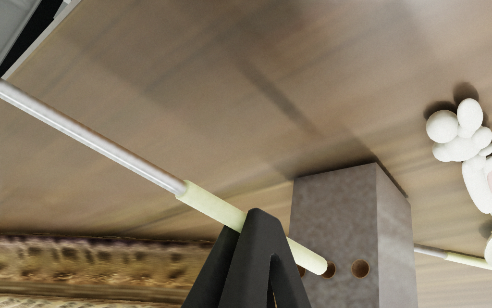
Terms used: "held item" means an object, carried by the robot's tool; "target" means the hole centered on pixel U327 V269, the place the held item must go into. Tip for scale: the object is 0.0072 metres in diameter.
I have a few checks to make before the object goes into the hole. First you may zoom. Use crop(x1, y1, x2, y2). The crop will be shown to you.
crop(280, 188, 400, 308)
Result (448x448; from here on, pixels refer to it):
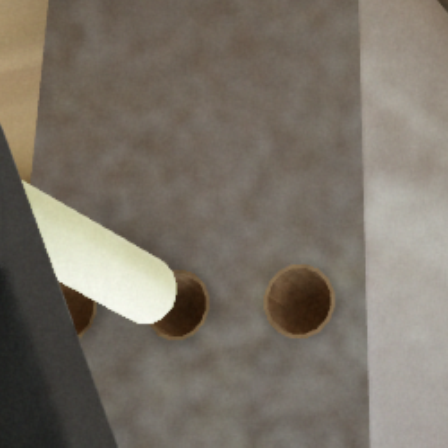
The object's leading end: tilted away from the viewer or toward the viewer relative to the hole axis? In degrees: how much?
toward, 1°
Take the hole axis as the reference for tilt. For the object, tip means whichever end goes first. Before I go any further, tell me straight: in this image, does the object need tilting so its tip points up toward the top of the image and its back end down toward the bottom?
No
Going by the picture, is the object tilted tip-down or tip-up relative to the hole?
tip-up
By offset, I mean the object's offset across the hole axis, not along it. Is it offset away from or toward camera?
Toward
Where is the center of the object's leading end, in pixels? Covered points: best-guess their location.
(156, 295)
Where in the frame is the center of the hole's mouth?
(177, 304)
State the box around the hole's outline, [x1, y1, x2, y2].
[149, 273, 205, 336]
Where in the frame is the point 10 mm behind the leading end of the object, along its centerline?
(109, 269)
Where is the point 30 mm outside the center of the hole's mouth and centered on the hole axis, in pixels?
(53, 227)
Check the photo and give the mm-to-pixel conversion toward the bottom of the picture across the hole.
8.0
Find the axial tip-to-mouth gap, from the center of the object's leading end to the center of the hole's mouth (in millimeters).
21.0 mm
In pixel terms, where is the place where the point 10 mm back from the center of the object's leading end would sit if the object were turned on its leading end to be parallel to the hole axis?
(112, 268)
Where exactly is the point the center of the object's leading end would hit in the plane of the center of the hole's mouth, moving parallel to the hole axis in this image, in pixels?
(238, 347)
